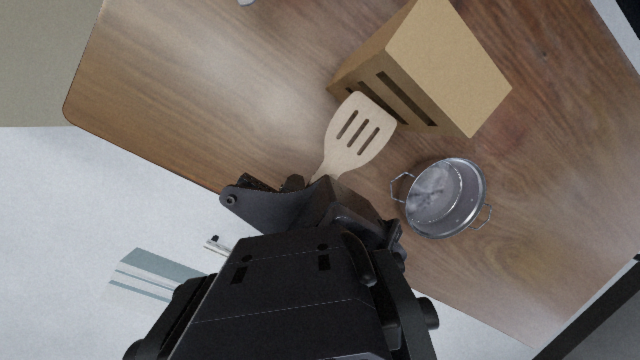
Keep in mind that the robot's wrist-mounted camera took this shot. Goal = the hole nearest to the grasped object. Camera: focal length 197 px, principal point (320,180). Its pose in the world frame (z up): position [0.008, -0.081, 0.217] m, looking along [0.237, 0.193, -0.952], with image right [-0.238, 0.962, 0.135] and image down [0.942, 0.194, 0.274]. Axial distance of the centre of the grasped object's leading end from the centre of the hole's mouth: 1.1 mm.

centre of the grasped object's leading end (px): (377,105)
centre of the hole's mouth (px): (383,104)
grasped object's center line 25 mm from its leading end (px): (355,134)
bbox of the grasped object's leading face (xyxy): [356, 88, 398, 120]
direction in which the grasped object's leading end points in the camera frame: [0.57, -0.77, -0.27]
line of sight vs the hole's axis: 72°
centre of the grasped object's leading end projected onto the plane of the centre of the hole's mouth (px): (378,103)
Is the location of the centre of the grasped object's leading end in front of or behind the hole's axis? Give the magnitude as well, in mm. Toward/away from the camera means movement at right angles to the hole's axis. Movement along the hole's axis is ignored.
5.8 mm behind
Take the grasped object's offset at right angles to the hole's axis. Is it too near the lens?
No
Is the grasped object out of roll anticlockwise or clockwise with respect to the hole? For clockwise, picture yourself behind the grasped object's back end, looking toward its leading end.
anticlockwise
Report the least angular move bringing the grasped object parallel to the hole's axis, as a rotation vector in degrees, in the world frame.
[-3, -7, -2]
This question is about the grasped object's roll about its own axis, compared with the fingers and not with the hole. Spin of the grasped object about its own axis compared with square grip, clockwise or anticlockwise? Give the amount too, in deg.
7° anticlockwise
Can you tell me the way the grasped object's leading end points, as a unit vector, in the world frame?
[-0.93, 0.35, 0.13]
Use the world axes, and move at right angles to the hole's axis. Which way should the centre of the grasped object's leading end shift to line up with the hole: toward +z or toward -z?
+z
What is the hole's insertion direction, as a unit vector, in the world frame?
[-0.93, 0.38, 0.00]
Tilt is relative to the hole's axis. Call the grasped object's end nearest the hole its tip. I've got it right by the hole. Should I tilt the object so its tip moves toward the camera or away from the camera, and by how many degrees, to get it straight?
Tip away from the camera, 7°
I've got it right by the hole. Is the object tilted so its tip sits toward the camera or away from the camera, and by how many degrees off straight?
Tip toward the camera, 7°
